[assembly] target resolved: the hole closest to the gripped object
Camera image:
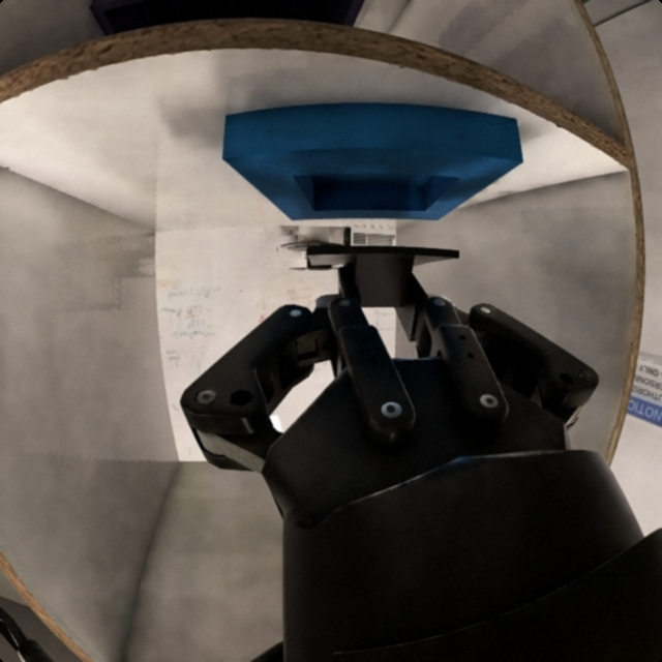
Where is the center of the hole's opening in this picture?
[373, 195]
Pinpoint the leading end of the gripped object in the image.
[373, 252]
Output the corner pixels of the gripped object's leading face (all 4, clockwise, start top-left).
[306, 244], [459, 248], [415, 259], [311, 258]
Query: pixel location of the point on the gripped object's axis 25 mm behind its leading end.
[373, 300]
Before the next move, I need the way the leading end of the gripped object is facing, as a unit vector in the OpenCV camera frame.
[-0.01, -0.99, -0.14]
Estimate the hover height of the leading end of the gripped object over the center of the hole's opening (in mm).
28.2 mm
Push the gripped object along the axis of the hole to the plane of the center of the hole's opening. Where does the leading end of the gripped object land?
[372, 199]
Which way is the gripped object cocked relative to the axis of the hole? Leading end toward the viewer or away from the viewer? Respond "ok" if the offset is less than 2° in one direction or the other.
ok
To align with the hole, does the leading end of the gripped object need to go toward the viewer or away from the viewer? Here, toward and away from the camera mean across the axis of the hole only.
Toward
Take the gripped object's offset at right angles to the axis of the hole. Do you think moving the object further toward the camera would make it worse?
No
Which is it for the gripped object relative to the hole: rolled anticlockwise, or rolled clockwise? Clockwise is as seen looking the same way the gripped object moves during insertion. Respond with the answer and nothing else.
Clockwise
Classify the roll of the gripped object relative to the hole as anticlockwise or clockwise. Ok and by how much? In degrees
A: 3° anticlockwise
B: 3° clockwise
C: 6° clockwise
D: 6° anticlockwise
C
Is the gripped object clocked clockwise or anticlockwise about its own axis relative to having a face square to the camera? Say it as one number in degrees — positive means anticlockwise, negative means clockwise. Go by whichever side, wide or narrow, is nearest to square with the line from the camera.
-10
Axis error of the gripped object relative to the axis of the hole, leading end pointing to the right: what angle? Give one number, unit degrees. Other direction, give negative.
0
